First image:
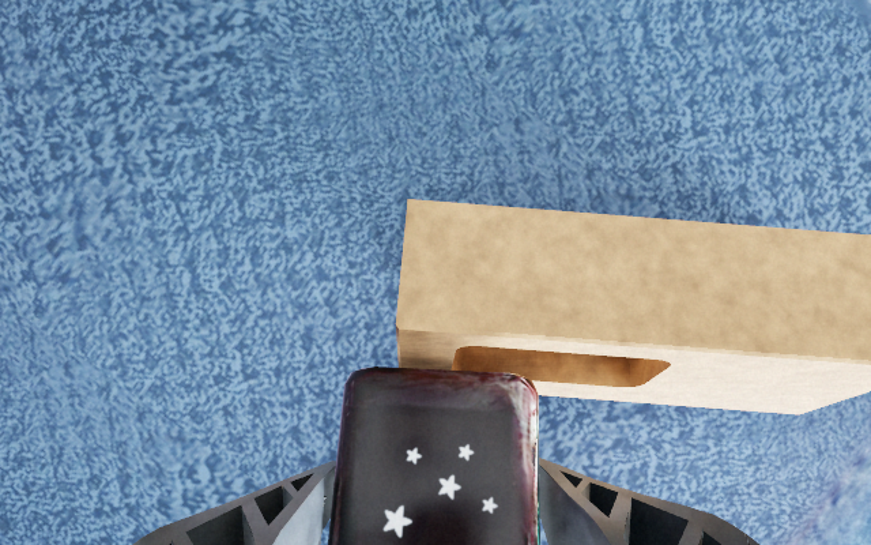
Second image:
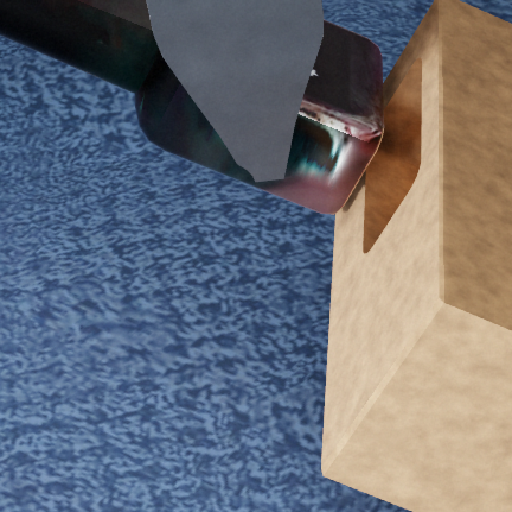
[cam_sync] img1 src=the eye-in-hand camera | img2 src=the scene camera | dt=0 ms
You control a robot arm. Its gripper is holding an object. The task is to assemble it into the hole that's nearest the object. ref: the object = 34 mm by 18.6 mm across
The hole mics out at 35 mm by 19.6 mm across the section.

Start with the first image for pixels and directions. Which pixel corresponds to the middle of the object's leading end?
[441, 381]
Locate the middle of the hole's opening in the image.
[555, 368]
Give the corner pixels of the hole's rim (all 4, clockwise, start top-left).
[457, 344], [678, 361], [637, 388], [450, 374]
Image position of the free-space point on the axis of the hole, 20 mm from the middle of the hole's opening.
[555, 491]
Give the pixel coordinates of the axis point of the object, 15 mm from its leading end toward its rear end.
[437, 465]
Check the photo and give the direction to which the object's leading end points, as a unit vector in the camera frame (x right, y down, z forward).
[0.05, -0.92, 0.38]
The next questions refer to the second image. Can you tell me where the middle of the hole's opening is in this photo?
[392, 153]
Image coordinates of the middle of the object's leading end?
[359, 130]
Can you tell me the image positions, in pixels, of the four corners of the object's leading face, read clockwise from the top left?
[382, 38], [386, 142], [336, 225], [336, 119]
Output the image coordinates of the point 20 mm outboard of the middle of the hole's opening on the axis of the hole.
[280, 105]
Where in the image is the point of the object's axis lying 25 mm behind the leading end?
[226, 75]
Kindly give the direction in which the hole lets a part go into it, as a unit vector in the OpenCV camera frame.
[0.91, 0.37, 0.18]
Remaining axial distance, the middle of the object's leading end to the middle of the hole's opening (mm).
1.3 mm
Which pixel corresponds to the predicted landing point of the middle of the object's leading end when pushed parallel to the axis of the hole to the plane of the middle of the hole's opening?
[366, 133]
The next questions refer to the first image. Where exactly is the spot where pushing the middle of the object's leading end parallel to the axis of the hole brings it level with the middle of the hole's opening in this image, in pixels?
[441, 374]
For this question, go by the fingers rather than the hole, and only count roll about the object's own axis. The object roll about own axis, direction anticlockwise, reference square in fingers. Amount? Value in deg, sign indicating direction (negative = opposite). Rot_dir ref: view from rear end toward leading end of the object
0
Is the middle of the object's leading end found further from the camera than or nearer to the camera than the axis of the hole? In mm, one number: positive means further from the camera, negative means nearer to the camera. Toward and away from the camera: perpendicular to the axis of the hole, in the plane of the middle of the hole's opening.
7.8
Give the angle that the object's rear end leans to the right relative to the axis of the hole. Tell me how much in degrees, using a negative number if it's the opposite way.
1
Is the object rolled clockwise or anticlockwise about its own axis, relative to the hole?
anticlockwise
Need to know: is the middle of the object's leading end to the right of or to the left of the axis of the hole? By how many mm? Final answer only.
20.1 mm left
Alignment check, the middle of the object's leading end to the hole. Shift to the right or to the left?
right
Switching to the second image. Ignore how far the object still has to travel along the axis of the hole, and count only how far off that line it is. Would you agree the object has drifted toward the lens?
No
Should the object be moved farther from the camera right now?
No
